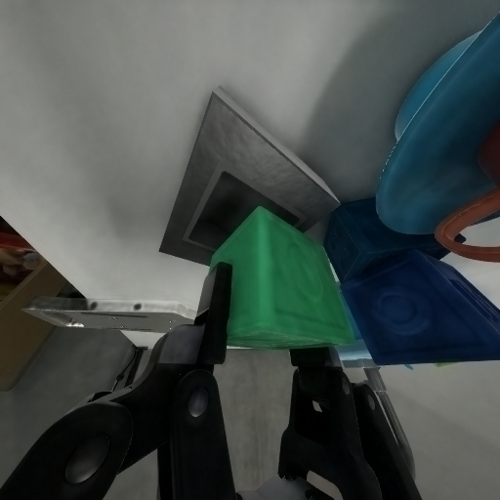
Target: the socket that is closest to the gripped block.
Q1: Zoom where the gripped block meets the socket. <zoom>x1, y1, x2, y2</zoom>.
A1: <zoom>140, 100, 410, 370</zoom>
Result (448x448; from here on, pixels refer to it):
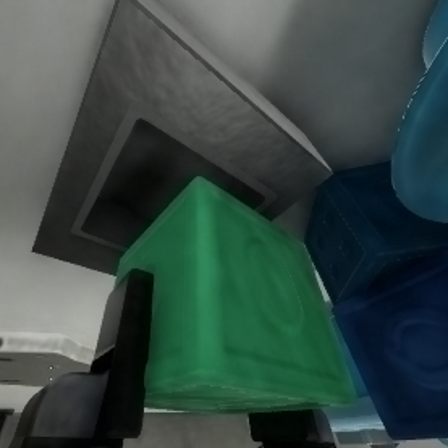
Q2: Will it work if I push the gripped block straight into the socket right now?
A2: No. Tilt the gripped block's tail end 4° to the right, pivoting on its leading end. Shift the gripped block 14.6 mm to the left and 9.0 mm nearer to the camera. Then slide it straight in.
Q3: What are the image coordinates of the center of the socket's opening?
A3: (169, 215)
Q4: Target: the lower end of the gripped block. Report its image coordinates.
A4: (207, 250)
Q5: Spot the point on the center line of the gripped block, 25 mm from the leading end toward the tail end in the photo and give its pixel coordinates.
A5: (210, 307)
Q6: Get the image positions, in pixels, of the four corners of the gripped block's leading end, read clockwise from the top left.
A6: (198, 170), (305, 242), (212, 293), (119, 257)
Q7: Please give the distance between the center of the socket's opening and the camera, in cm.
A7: 10.2 cm
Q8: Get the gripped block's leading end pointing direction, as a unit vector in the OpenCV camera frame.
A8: [0.02, -0.79, 0.61]
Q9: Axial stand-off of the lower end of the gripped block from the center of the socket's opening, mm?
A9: 12.9 mm
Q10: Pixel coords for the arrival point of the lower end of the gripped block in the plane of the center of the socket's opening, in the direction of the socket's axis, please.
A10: (204, 227)
